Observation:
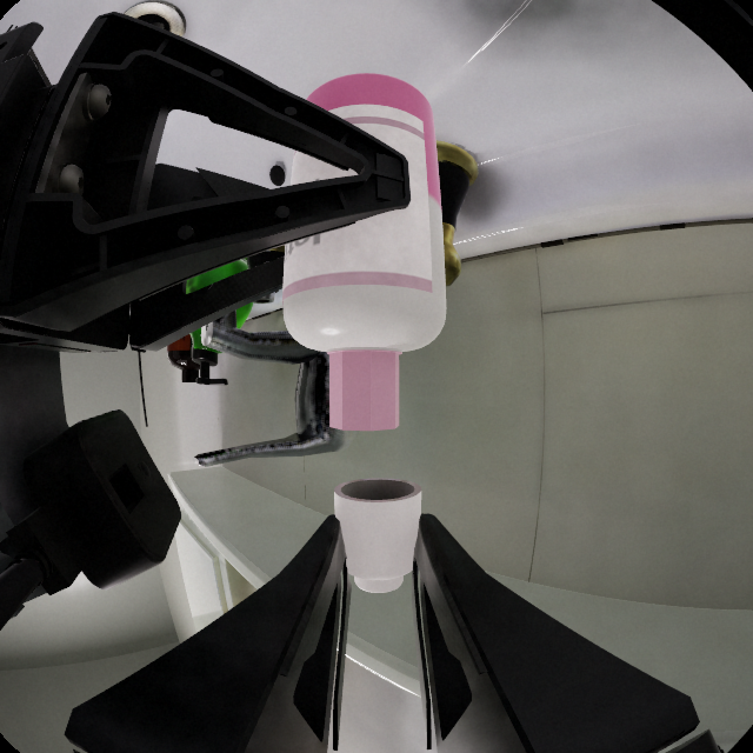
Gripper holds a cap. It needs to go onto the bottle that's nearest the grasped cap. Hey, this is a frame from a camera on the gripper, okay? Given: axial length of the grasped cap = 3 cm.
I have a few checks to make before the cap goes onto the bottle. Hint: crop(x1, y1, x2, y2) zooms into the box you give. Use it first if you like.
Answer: crop(280, 380, 500, 600)
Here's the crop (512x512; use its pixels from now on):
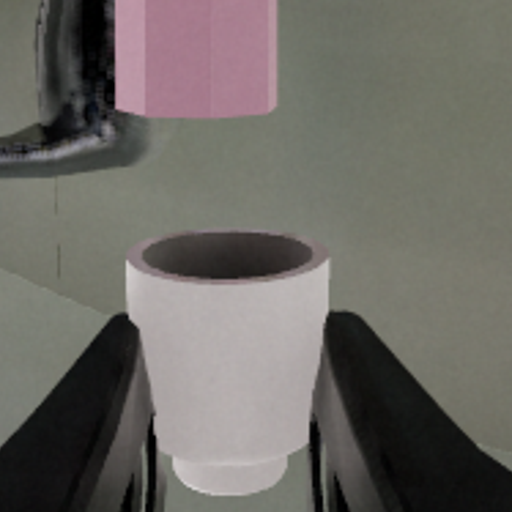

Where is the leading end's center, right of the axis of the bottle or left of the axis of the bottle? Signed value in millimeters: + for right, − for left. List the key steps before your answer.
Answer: Leading end at (227, 253), bottle at (198, 108)
Gap along the axis ≈ 17.1 mm
Pushed straight on, it lands at (226, 108)
Its miss has a component of 28.5 px right
Scale that way ≈ 8.8 px/mm
Offset = 28.5 / 8.8 = 3.2 mm
=> 3.2
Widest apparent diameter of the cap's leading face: 204 px
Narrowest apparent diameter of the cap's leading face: 56 px
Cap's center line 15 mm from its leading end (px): (228, 369)
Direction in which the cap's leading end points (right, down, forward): [-0.01, -1.00, 0.03]
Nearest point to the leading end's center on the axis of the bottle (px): (199, 252)
